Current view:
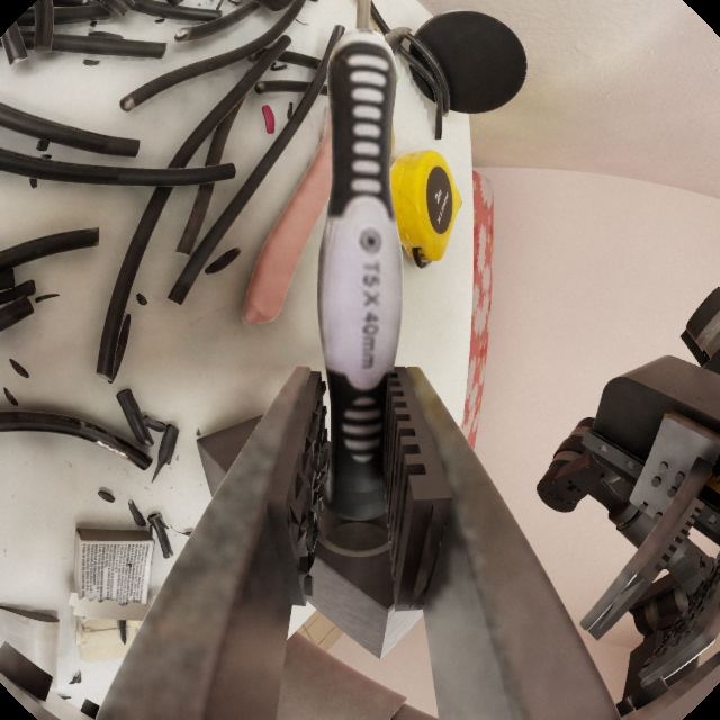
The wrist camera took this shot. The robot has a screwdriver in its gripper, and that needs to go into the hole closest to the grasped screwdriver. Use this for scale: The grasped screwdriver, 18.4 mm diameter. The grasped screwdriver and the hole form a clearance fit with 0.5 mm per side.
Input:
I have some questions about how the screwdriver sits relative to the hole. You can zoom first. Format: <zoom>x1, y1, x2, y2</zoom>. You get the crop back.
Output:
<zoom>120, 240, 540, 660</zoom>
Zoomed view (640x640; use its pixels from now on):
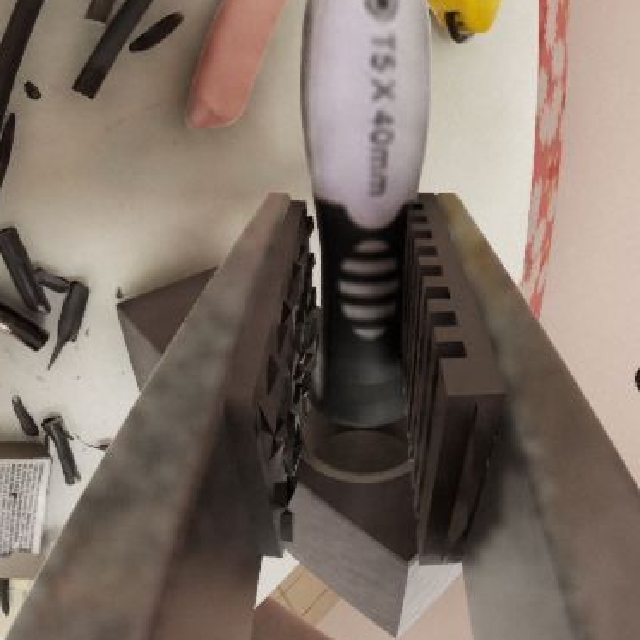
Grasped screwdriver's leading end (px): [363, 394]
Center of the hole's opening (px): [363, 427]
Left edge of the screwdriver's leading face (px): [305, 392]
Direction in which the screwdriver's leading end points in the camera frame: [-0.01, 0.95, 0.30]
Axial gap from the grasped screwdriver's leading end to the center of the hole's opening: 5 mm
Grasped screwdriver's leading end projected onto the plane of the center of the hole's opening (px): [362, 417]
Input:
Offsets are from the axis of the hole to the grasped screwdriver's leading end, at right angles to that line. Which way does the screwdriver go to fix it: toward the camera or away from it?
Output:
Toward the camera, 2 mm.
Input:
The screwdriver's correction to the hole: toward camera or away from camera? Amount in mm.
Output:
Toward camera, 2 mm.
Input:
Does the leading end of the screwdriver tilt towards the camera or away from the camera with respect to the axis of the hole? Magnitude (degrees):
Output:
1.5 degrees towards
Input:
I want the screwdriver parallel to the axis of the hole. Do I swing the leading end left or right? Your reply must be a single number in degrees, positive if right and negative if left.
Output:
0.0
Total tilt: 1.5 degrees
